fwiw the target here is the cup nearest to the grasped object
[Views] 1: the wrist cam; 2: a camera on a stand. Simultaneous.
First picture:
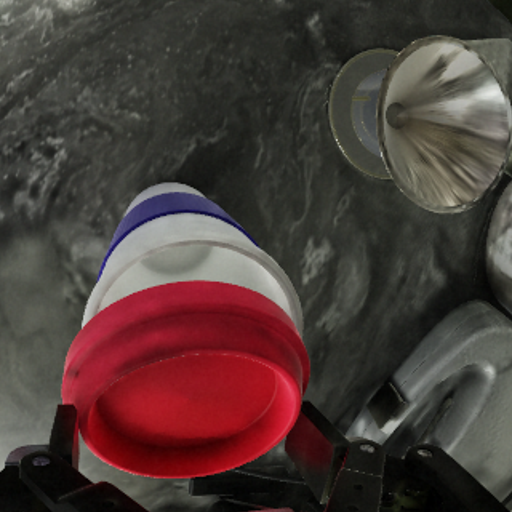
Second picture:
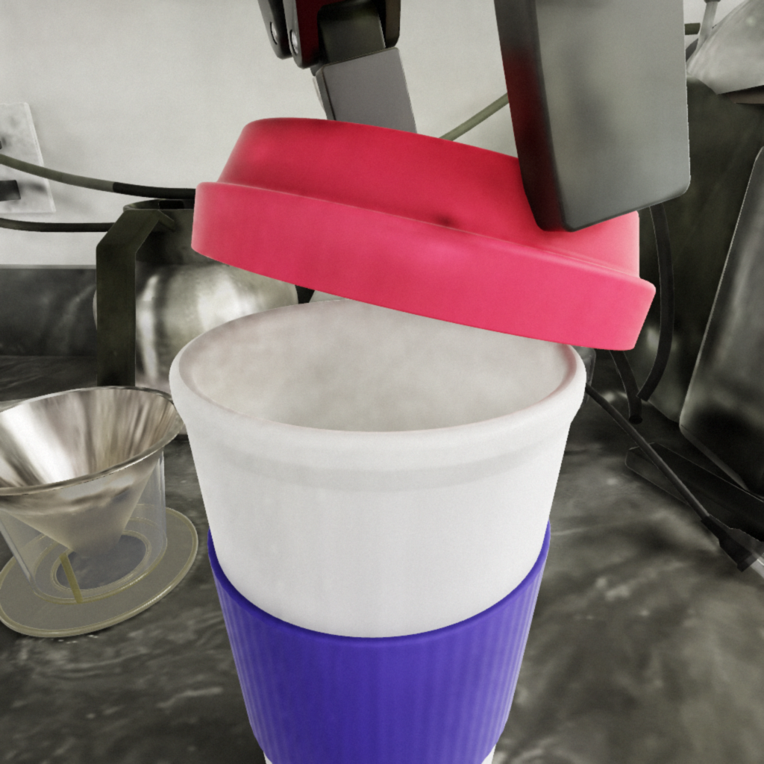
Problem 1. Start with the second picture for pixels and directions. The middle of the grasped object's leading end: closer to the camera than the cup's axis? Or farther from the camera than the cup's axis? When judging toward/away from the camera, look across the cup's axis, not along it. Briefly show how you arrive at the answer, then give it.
The second picture: leading end at x=412, y=291, cup at x=378, y=344
The first picture: leading end at x=185, y=375, cup at x=194, y=344
Let g be the gap along the axis, d the offset away from the second picture's camera, and s the offset to the right in the second picture
s ≈ 7.4 mm
In the second picture it looks 11.3 mm out along the axis: 0.95 g + 0.32 d - 0.01 s = 11.3
In the first picture it looks -5.8 mm across the axis (right is positive): 0.8 d - 0.6 s = -5.8
Solving: g = 12.5 mm, d = -1.7 mm
Final answer: Closer

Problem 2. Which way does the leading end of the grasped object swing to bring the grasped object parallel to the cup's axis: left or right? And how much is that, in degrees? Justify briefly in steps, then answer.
Leading end at x=412, y=291
20 mm back along its center line: x=434, y=195
If it were straight, that would be at x=414, y=192
The difference has a component of 20.8 px right
At about 4.93 px/mm, that's 20.8 / 4.93 = 4.2 mm
Its rear end leans asin(4.2 / 20) = 12° that way, so its leading end points left
Final answer: 12 degrees right

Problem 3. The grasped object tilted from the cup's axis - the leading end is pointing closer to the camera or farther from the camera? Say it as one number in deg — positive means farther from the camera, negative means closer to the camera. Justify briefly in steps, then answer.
If it were straight, the grasped object would be seen about 77° from end-on
It's seen about 86° from end-on
Its rear end leans 86 - 77 = 9° farther from the camera, so its leading end points closer to the camera
Final answer: -9

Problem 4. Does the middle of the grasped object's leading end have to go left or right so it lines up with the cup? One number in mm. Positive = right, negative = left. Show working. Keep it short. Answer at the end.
Leading end at x=412, y=291, cup at x=378, y=344
Gap along the axis ≈ 12.6 mm
Pushed straight on, it lands at x=410, y=347
Its miss has a component of 32.9 px right
Scale that way ≈ 4.43 px/mm
Offset = 32.9 / 4.43 = 7.4 mm
Final answer: -7.4
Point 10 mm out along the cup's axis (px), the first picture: x=197, y=358
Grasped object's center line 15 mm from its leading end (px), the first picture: x=189, y=407
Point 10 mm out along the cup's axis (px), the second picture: x=377, y=301
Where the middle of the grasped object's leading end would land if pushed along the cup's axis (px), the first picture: x=182, y=357

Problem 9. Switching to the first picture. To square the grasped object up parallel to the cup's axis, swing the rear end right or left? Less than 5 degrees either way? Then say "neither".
neither

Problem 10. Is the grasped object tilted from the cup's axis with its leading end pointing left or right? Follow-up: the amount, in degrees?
0 degrees

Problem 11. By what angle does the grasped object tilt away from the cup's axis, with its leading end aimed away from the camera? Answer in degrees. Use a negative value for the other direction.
-15

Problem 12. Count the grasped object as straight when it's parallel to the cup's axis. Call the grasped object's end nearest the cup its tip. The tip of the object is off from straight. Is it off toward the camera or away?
toward
